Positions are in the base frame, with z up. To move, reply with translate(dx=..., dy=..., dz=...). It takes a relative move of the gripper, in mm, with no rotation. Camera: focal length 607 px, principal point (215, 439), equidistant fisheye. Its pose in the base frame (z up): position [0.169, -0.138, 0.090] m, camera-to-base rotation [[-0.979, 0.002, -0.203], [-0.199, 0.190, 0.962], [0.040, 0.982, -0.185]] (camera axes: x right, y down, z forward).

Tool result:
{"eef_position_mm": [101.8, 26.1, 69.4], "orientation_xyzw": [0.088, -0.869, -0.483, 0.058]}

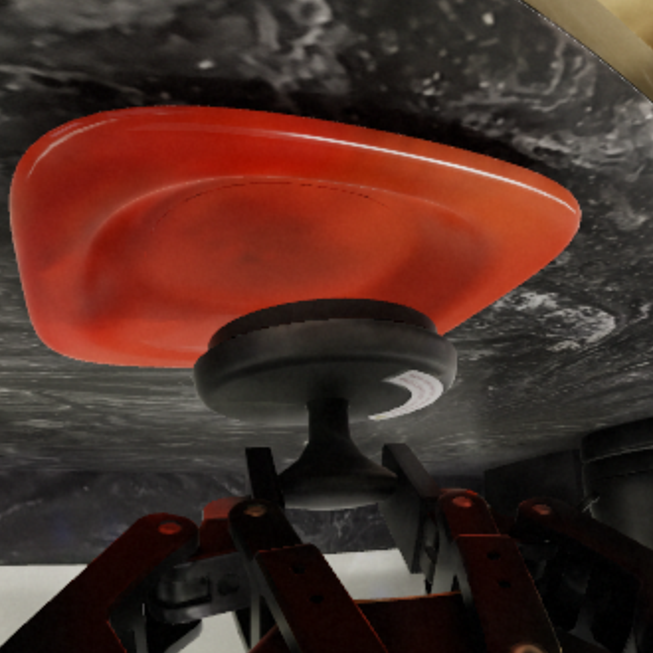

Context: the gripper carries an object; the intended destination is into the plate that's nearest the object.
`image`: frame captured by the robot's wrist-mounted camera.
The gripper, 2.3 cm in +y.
translate(dx=0.0, dy=23.0, dz=0.0)
